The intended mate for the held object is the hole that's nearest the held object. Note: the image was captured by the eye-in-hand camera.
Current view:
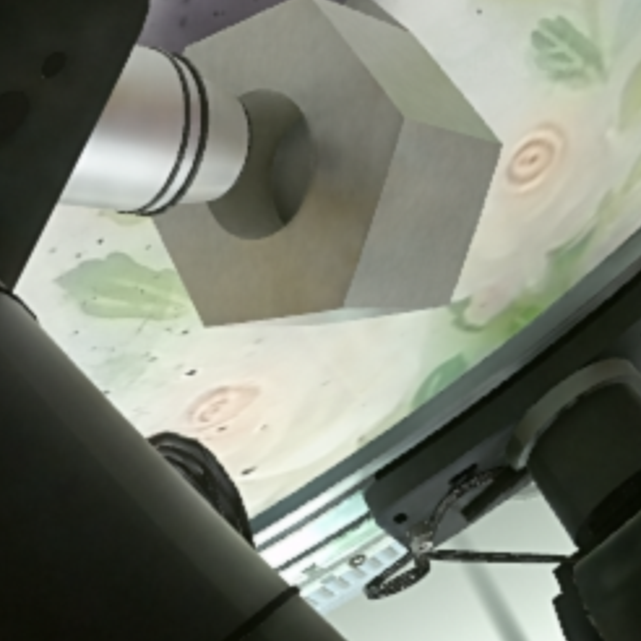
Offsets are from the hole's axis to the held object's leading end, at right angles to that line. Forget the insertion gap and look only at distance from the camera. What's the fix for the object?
Move it away from the camera.
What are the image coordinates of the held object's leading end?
(216, 145)
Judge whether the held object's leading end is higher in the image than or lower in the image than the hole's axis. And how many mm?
2.6 mm higher
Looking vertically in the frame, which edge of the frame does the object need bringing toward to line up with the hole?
The bottom edge
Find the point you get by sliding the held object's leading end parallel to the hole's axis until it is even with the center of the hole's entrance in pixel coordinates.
(263, 154)
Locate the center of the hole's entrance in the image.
(254, 164)
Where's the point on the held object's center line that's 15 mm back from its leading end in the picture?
(160, 135)
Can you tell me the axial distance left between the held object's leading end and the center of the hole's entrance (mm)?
15.5
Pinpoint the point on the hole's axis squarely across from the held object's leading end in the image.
(207, 156)
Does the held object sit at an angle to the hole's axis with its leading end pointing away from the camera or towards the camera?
Towards
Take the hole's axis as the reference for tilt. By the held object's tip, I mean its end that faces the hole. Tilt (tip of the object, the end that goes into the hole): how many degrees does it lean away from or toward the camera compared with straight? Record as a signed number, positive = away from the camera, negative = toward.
-6°
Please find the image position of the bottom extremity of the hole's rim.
(241, 238)
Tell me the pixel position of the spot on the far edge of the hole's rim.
(203, 154)
